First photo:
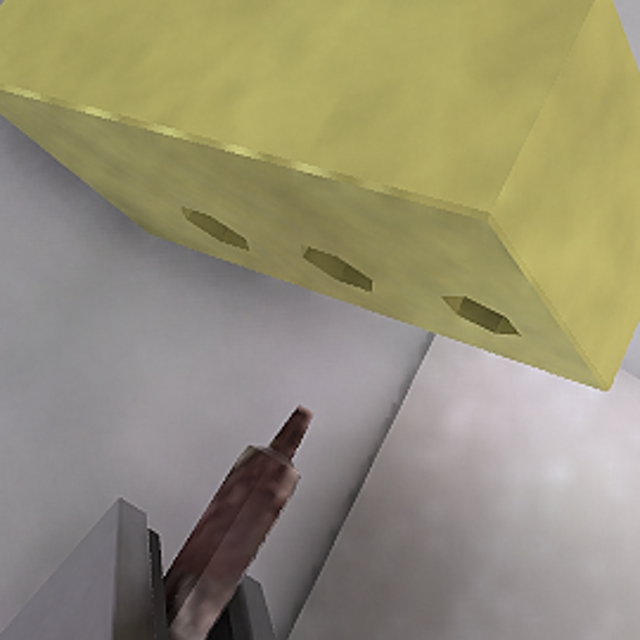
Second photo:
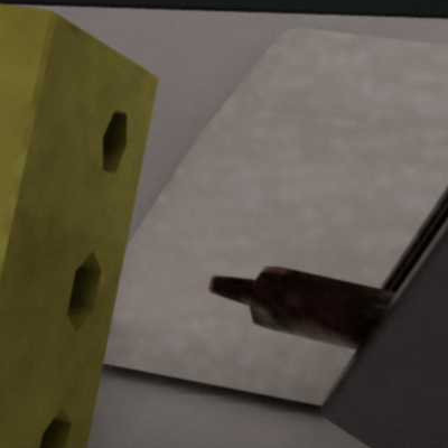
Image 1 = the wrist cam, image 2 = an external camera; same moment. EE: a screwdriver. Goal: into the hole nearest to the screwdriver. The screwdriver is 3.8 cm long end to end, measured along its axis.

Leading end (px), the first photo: [306, 409]
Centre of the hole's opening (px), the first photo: [336, 268]
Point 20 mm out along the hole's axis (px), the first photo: [258, 415]
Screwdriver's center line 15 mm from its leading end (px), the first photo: [237, 523]
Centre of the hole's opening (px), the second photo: [85, 291]
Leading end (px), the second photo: [211, 283]
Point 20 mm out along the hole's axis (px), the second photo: [224, 317]
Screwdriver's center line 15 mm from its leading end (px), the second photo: [315, 307]
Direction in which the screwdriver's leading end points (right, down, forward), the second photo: [-0.96, -0.15, 0.25]
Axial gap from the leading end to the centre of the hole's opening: 16.8 mm
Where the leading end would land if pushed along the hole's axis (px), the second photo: [97, 263]
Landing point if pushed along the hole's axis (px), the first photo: [370, 286]
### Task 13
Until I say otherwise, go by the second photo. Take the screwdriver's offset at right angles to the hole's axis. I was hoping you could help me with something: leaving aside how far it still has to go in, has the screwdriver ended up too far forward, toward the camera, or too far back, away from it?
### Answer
back
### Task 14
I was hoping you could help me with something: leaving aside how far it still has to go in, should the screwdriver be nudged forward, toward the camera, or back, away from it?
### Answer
forward
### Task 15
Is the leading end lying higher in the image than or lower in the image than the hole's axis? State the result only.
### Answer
Higher
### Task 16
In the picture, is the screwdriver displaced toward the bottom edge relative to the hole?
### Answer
No
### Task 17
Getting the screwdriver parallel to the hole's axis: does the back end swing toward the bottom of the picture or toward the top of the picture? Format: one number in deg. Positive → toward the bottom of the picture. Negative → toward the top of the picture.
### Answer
-2
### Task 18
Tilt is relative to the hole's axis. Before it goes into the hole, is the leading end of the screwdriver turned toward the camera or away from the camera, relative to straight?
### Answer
away
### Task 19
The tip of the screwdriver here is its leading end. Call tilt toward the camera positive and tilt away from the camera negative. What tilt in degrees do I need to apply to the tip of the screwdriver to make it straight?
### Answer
+4°
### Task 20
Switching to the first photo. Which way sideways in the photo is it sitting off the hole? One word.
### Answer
right
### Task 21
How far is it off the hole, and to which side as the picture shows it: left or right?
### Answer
4.7 mm to the right
